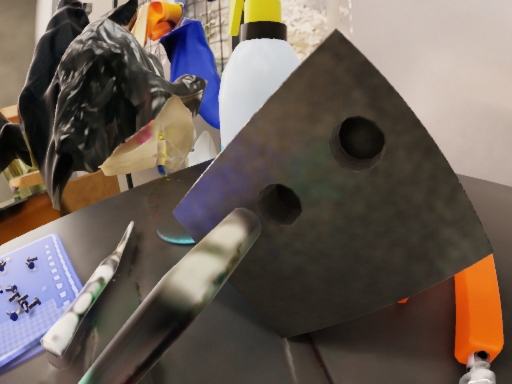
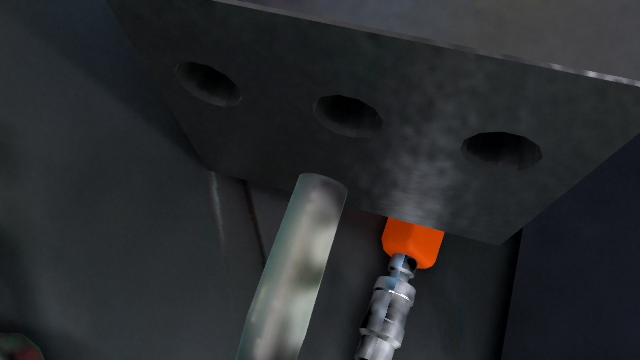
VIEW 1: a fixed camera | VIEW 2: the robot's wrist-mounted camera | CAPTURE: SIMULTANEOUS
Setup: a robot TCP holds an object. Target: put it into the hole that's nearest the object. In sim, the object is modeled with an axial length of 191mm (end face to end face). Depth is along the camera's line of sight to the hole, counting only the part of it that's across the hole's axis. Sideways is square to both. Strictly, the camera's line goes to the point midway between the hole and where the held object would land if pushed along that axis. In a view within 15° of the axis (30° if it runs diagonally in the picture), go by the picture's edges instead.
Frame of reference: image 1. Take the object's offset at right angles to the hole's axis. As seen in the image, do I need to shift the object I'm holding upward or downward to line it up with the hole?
downward

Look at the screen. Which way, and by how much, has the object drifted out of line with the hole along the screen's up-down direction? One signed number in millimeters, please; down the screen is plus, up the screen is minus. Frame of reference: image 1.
-3.5 mm

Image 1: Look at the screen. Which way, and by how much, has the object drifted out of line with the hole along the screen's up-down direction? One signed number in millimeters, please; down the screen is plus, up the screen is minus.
-3.5 mm

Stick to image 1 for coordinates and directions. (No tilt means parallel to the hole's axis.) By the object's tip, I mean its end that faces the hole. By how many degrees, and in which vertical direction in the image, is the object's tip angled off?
4° up
